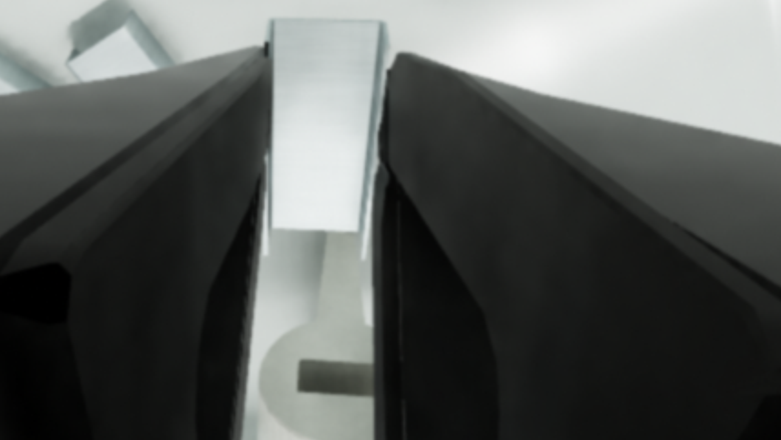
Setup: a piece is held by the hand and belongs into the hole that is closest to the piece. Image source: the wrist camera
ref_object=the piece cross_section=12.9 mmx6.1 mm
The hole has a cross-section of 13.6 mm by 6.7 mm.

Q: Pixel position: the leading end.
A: (314, 242)
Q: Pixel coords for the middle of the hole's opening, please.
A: (341, 377)
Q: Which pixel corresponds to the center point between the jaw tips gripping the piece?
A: (321, 111)
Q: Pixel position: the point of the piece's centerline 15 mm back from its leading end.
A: (320, 145)
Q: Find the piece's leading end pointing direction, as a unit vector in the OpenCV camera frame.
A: [0.01, 0.77, 0.64]
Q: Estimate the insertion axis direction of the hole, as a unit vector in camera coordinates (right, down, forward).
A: [-0.01, 0.77, 0.64]
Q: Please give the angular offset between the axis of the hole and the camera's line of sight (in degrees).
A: 40°
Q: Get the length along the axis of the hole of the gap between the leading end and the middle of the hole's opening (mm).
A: 29 mm
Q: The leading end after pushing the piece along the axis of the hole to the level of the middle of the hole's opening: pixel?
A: (303, 384)
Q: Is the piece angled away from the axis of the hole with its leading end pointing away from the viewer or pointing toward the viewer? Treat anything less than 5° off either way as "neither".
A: neither
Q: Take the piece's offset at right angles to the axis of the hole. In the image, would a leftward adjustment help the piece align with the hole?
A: No
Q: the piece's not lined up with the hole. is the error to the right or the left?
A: to the left
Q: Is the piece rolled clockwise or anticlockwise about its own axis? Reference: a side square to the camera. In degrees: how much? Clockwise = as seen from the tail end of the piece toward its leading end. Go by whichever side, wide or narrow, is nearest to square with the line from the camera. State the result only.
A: anticlockwise, 1°
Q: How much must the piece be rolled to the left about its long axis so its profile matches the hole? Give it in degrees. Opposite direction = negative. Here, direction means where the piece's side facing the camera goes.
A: 0
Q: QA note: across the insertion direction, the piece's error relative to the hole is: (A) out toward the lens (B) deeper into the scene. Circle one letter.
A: A
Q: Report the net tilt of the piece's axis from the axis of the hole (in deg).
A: 1°
